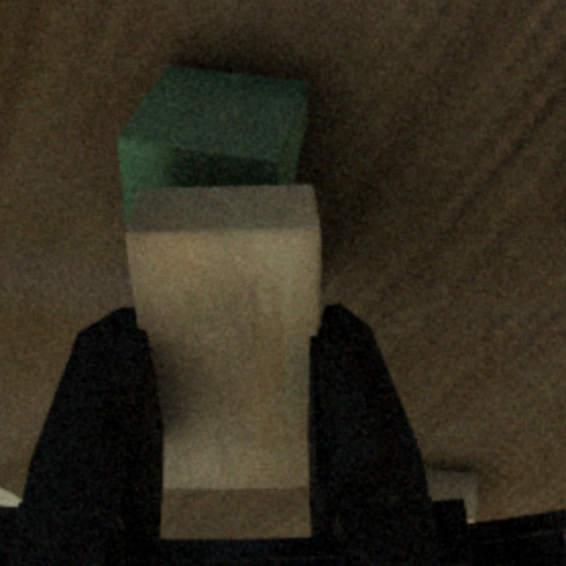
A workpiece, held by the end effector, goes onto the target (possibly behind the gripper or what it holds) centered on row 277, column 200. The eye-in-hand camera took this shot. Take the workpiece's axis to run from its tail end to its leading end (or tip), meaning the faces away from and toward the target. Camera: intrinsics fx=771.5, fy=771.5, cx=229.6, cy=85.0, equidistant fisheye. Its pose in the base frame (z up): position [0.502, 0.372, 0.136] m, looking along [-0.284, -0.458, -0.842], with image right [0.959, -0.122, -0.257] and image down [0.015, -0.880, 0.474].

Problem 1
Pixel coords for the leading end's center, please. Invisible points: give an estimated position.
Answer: (234, 326)
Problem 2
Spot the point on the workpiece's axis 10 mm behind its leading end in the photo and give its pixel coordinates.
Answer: (233, 361)
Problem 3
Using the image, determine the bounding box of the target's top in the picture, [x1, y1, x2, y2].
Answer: [113, 136, 282, 387]
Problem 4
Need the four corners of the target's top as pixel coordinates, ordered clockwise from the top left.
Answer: (113, 136), (282, 161), (272, 387), (139, 360)
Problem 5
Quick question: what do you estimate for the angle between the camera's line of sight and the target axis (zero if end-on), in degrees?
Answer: 46.4°
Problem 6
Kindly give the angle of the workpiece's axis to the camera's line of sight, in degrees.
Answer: 38.6°
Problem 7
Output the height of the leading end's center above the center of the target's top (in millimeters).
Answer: 11.0 mm
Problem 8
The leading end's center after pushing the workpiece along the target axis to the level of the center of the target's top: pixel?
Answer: (249, 287)
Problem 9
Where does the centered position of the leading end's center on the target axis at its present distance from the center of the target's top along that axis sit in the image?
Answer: (183, 315)
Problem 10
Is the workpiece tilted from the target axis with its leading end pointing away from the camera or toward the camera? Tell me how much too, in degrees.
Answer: away, 12.2°
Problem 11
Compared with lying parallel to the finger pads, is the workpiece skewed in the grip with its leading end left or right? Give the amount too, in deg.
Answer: left, 0.1°
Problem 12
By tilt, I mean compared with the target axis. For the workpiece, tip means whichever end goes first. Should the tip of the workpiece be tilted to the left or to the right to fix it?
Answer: The tip should be tilted to the right.
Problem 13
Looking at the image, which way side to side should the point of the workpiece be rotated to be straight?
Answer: Right
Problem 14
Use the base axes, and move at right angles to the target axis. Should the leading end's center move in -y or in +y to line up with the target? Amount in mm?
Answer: +y, 1.6 mm
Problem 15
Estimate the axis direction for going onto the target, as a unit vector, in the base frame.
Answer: [0.00, 0.00, -1.00]
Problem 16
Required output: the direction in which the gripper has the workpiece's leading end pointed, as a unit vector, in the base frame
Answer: [-0.25, -0.12, -0.96]
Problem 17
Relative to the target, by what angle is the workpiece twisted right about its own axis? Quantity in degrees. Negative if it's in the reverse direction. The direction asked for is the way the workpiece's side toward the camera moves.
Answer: -3.6
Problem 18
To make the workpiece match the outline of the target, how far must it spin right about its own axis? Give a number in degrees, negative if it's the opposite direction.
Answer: 3.6
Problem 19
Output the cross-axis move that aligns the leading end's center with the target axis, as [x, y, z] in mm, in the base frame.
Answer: [-9.8, 1.6, 0.0]
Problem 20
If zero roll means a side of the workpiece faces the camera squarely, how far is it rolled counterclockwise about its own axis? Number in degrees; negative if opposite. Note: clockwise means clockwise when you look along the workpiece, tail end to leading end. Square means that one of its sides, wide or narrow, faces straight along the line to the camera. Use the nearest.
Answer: 3.8
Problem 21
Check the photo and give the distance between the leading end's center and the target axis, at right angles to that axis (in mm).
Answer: 9.9 mm
